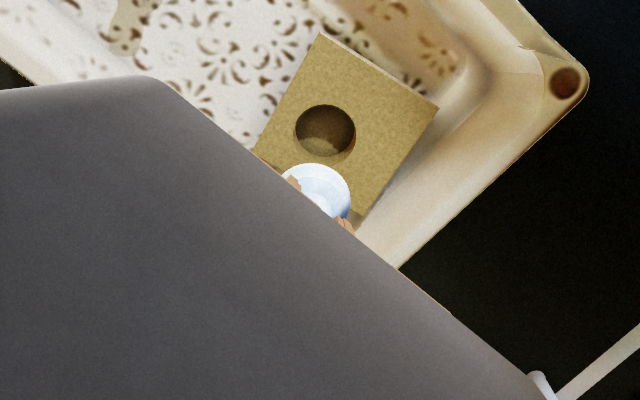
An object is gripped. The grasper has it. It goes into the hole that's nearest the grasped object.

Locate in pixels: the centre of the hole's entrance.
(324, 136)

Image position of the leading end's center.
(311, 200)

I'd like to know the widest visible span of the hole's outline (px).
64 px

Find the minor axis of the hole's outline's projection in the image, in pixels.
62 px

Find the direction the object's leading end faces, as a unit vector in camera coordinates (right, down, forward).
[0.03, -0.39, 0.92]

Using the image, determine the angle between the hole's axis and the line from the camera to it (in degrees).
14°

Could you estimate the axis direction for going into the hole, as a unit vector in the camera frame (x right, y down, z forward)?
[0.02, -0.37, 0.93]

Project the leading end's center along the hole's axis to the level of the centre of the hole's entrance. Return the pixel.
(317, 148)

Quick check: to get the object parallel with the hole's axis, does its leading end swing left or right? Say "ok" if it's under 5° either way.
ok

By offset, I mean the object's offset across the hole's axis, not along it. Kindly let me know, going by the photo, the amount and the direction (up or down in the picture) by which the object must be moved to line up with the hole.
Up, 7.4 mm

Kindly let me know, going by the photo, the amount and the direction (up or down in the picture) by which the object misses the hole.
Down, 7.4 mm

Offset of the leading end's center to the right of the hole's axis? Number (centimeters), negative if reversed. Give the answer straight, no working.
-0.43

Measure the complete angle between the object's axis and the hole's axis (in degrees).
1°
